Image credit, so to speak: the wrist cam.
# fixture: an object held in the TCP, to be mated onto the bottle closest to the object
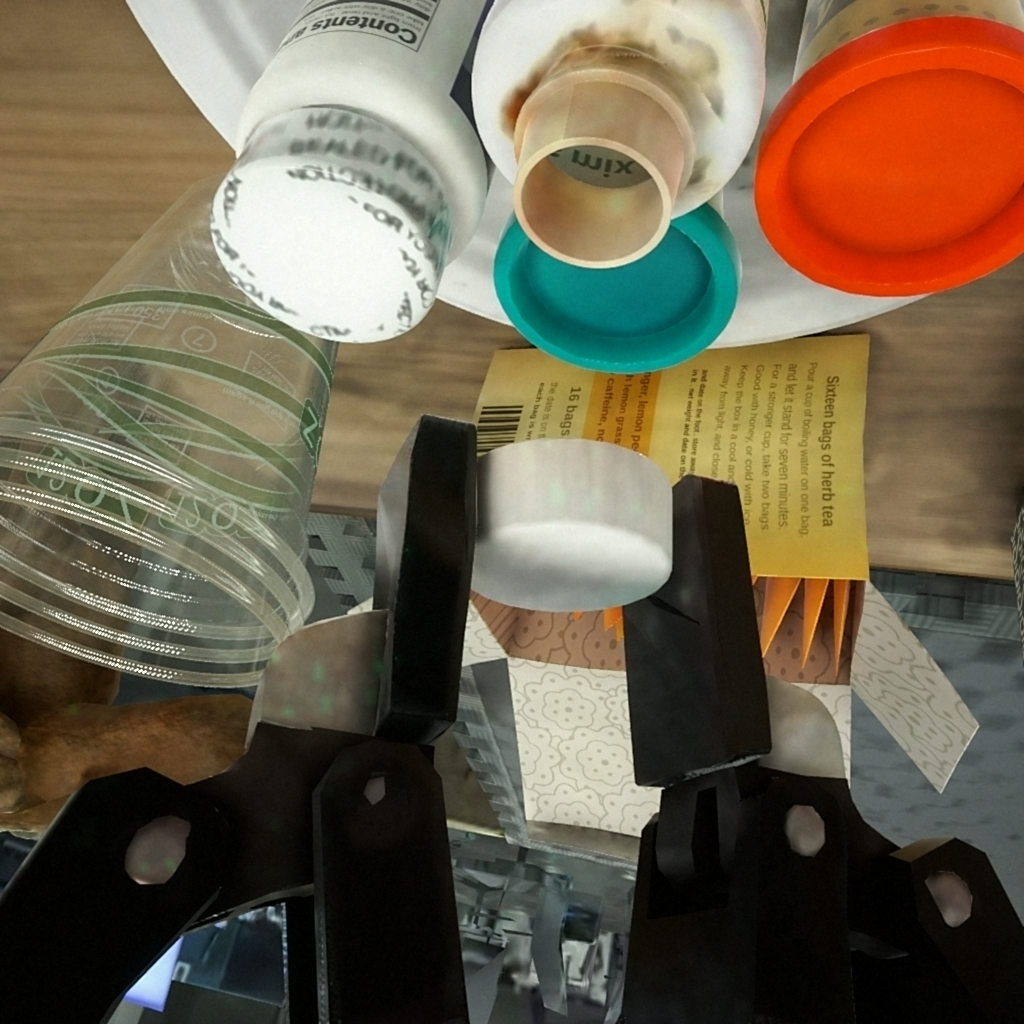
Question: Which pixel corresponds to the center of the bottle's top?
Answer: [590, 208]

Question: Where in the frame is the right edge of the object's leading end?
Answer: [669, 499]

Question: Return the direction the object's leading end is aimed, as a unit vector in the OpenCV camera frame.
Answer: [0.04, -0.89, 0.46]

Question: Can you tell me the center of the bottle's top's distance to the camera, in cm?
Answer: 12.7 cm

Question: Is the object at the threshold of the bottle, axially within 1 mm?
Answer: no

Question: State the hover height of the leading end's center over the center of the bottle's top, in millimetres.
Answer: 35.7 mm

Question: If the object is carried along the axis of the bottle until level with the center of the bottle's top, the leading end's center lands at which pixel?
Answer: [604, 292]

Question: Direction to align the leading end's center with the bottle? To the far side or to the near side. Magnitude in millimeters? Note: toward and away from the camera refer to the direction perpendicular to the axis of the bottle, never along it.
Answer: near side, 14.5 mm

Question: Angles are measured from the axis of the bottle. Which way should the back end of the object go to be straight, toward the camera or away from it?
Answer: Toward the camera, by 4°.

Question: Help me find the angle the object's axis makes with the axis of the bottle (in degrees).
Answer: 10°
